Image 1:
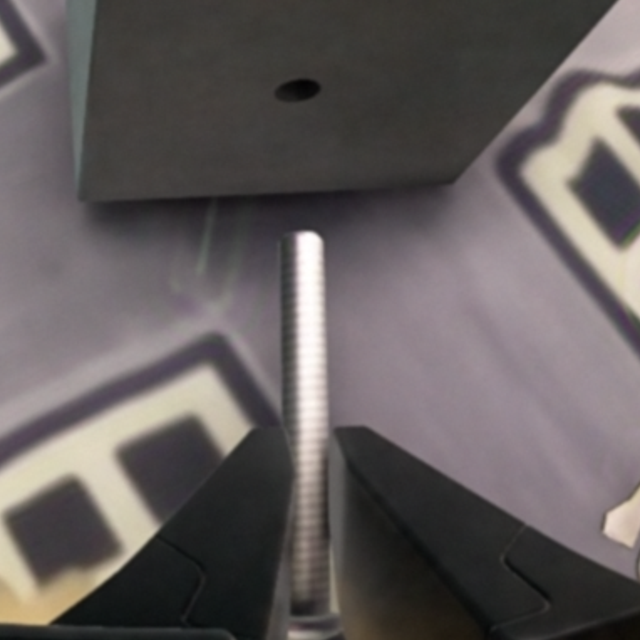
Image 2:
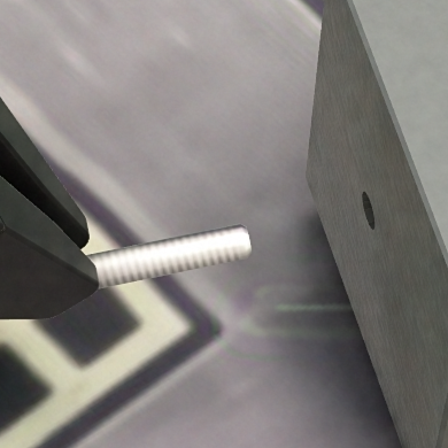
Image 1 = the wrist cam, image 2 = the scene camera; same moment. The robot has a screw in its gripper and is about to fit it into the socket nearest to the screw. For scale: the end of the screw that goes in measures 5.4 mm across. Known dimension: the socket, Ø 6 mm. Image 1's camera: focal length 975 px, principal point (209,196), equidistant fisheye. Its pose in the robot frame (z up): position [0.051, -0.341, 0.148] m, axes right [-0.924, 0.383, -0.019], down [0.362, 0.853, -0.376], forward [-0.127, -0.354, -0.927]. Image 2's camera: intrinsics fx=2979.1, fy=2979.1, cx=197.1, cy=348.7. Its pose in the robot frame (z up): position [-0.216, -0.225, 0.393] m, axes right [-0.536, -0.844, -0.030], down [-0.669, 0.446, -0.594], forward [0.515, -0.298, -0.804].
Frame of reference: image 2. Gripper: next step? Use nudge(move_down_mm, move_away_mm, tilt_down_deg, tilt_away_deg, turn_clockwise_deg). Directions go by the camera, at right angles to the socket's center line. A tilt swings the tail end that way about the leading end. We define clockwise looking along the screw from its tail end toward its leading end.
nudge(0.1, -3.6, 2, -7, 0)
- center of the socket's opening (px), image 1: (297,91)
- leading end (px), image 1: (300,236)
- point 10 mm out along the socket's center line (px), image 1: (309,161)
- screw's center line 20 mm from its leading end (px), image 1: (304,398)
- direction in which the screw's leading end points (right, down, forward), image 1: [0.00, -0.95, 0.30]
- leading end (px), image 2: (249,239)
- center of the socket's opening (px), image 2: (368,210)
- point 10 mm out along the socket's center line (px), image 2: (306,226)
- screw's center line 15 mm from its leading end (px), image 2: (153,259)
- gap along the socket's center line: 19 mm
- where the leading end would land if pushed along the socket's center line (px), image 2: (363,211)
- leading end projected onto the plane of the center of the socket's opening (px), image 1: (279,103)

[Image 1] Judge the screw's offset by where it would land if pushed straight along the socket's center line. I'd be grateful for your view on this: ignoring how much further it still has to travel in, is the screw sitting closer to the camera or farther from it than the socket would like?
farther

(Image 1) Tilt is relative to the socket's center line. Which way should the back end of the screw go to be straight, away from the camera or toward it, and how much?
Toward the camera, 4 degrees.

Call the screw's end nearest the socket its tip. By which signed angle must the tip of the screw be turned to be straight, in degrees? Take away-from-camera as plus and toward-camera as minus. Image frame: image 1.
+4°
